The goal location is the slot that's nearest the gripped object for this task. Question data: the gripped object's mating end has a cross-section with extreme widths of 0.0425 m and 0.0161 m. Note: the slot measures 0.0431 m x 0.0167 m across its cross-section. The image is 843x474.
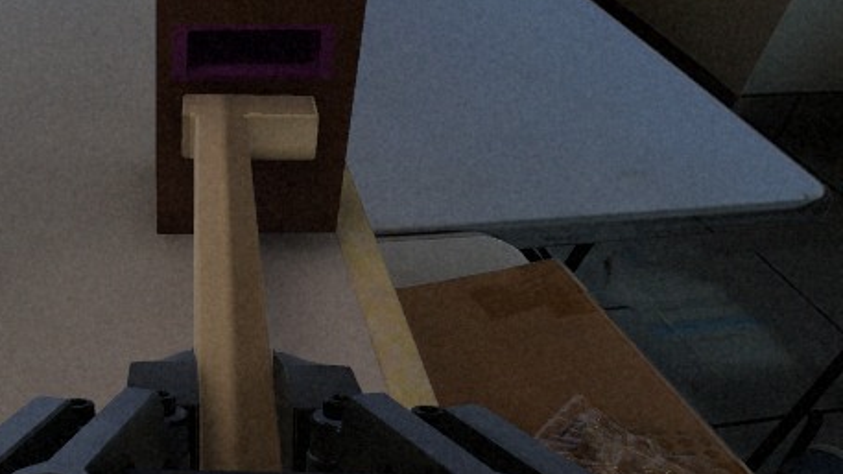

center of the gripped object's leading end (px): x=247, y=116
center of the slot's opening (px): x=253, y=53
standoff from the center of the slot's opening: 1.05 cm
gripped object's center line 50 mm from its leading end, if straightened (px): x=261, y=208
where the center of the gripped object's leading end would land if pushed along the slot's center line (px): x=244, y=99
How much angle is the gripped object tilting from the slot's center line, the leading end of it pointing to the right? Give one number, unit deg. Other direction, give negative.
1
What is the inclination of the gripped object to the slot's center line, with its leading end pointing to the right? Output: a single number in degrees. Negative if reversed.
1
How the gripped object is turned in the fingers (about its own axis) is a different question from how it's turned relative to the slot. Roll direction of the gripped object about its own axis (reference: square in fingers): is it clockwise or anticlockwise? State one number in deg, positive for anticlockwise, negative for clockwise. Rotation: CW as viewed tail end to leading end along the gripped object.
0
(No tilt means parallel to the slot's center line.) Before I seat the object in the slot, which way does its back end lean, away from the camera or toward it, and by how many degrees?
Toward the camera, by 7 degrees.
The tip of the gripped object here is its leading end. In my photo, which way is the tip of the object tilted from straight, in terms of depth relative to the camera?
Away from the camera
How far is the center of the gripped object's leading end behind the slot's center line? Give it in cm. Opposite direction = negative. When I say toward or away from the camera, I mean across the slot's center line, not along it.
1.69
